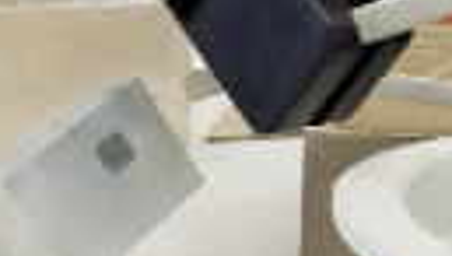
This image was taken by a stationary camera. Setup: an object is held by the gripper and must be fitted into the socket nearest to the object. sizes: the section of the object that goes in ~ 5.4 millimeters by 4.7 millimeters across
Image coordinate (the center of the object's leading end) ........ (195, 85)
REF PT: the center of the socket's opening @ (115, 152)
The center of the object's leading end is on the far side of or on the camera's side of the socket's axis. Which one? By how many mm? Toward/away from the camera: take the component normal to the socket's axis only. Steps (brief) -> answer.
Leading end at (195, 85), socket at (115, 152)
Gap along the axis ≈ 18.4 mm
Pushed straight in, it lands at (129, 111)
Its miss has a component of 27.6 px away from the camera
Scale that way ≈ 4.72 px/mm
Offset = 27.6 / 4.72 = 5.8 mm
=> Far side, 5.8 mm
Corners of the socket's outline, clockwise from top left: (92, 148), (118, 127), (138, 157), (112, 178)
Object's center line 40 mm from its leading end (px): (387, 17)
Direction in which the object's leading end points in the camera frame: [-0.49, 0.19, 0.85]
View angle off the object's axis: 41°
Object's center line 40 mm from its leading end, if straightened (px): (385, 11)
